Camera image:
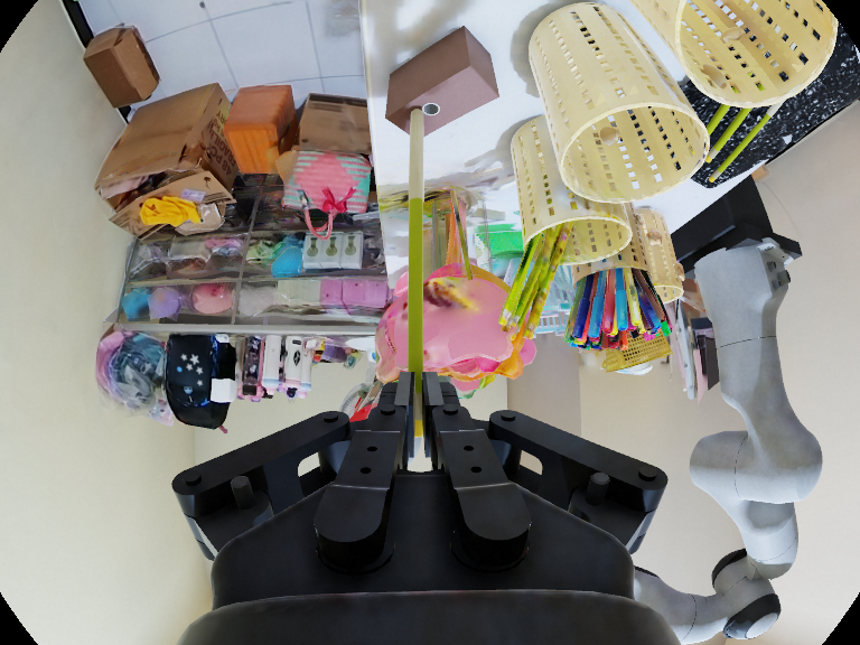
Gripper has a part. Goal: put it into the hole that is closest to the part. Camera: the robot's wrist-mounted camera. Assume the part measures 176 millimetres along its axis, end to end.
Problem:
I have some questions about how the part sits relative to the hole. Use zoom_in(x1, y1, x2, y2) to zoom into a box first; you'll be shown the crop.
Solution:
zoom_in(360, 70, 480, 190)
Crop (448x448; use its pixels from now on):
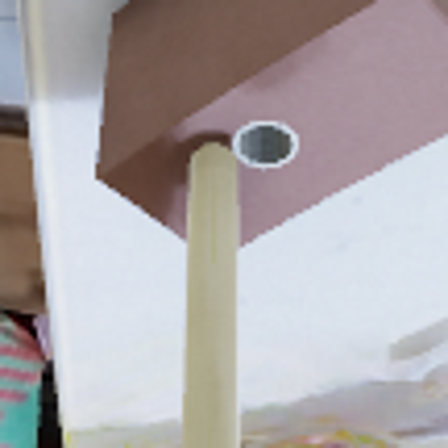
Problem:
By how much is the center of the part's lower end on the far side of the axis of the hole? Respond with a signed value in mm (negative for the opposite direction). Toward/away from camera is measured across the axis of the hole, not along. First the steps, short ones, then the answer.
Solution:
Leading end at x=214, y=154, hole at x=265, y=144
Gap along the axis ≈ 2.8 mm
Pushed straight in, it lands at x=214, y=142
Its miss has a component of 1.8 px nearer to the camera
Scale that way ≈ 4.45 px/mm
Offset = 1.8 / 4.45 = 0.4 mm
Answer: -0.4
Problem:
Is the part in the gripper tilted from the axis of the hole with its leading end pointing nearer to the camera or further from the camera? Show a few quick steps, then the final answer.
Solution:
Leading end at x=214, y=154
50 mm back along its center line: x=210, y=408
If it were straight, that would be at x=209, y=395
The difference has a component of 14.3 px further from the camera
At about 4.27 px/mm, that's 14.3 / 4.27 = 3.3 mm
Its tail end leans asin(3.3 / 50) = 4° that way, so its leading end points nearer to the camera
Answer: Nearer
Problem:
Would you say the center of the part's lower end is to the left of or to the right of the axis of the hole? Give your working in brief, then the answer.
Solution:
Leading end at x=214, y=154, hole at x=265, y=144
Gap along the axis ≈ 2.8 mm
Pushed straight in, it lands at x=214, y=142
Its miss has a component of 51.2 px to the left
Scale that way ≈ 6.29 px/mm
Offset = 51.2 / 6.29 = 8.1 mm
Answer: Left
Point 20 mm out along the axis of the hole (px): x=266, y=229
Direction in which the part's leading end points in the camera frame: [-0.01, -0.99, 0.17]
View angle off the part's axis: 46°
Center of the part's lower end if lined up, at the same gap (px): x=265, y=156
